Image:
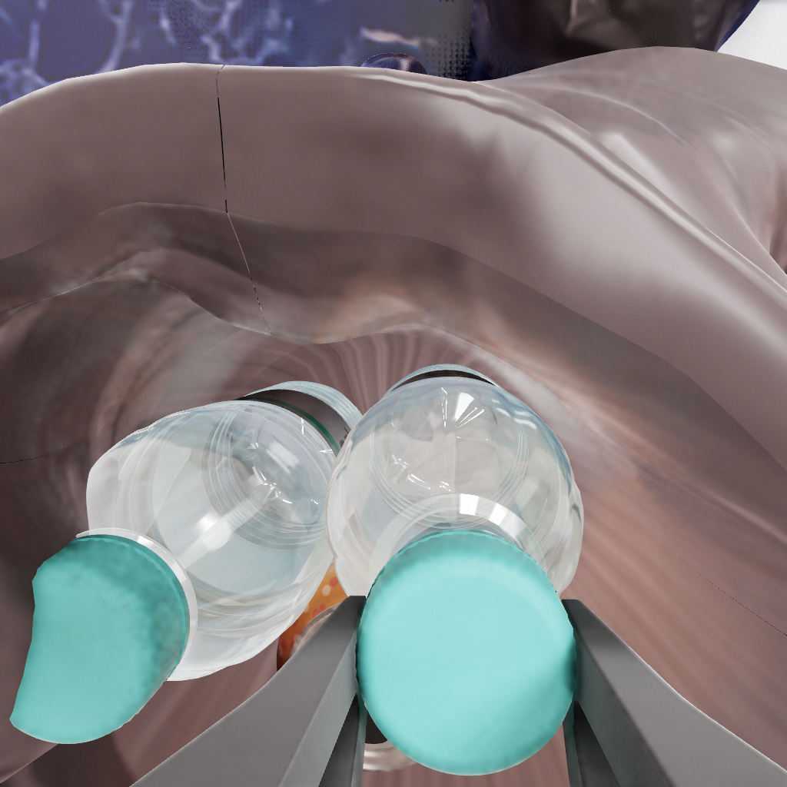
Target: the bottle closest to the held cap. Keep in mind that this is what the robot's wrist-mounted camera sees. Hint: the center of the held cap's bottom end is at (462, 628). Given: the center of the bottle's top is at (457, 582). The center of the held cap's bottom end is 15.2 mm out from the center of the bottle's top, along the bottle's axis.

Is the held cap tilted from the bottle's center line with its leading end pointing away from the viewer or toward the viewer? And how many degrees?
Away, 5°

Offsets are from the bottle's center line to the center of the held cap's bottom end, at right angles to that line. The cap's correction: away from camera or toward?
Toward the camera.

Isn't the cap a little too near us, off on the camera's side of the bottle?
No

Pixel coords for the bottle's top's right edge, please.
(548, 576)

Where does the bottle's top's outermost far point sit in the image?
(464, 669)

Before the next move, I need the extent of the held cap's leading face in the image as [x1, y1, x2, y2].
[363, 528, 563, 728]

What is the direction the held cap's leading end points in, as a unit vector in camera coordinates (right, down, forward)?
[0.07, 0.01, 1.00]

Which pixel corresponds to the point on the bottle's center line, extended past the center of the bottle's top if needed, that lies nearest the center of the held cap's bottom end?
(460, 616)

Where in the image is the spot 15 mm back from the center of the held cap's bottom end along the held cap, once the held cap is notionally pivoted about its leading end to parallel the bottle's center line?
(466, 673)

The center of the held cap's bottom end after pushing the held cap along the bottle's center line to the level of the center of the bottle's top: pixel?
(459, 593)
